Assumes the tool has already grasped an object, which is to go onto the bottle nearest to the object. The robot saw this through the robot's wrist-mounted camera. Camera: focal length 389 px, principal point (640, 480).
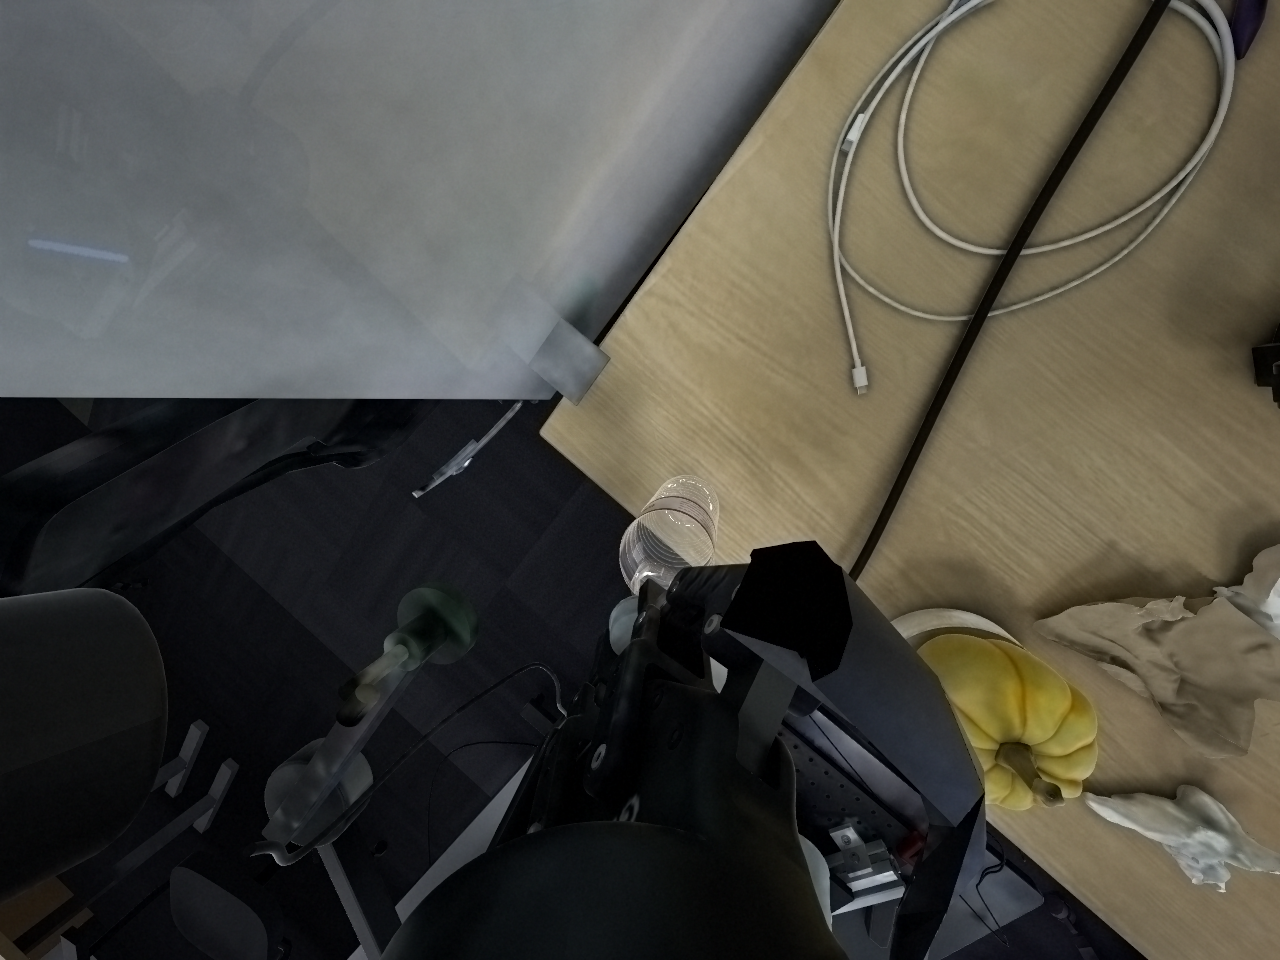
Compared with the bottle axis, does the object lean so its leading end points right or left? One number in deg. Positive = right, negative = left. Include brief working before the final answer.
Leading end at (640, 623)
10 mm back along its center line: (640, 635)
If it were straight, that would be at (635, 636)
The difference has a component of 4.1 px right
At about 2.28 px/mm, that's 4.1 / 2.28 = 1.8 mm
Its tail end leans asin(1.8 / 10) = 10° that way, so its leading end points left
Final answer: -10

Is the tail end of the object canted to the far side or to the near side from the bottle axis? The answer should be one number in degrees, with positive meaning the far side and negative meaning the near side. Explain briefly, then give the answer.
Leading end at (640, 623)
10 mm back along its center line: (640, 635)
If it were straight, that would be at (635, 636)
The difference has a component of 2.3 px to the near side
At about 1.95 px/mm, that's 2.3 / 1.95 = 1.2 mm
Its tail end leans asin(1.2 / 10) = 7° that way, so its leading end points to the far side
Final answer: -7

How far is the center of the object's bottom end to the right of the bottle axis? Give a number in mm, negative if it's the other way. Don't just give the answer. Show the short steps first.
Leading end at (640, 623), bottle at (652, 590)
Gap along the axis ≈ 33.2 mm
Pushed straight on, it lands at (653, 590)
Its miss has a component of 1.1 px right
Scale that way ≈ 1.83 px/mm
Offset = 1.1 / 1.83 = 0.6 mm
Final answer: 0.6

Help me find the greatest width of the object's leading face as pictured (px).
62 px

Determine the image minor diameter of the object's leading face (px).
58 px

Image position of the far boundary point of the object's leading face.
(630, 650)

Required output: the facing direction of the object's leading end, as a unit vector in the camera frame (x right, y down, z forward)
[0.01, -0.15, 0.99]
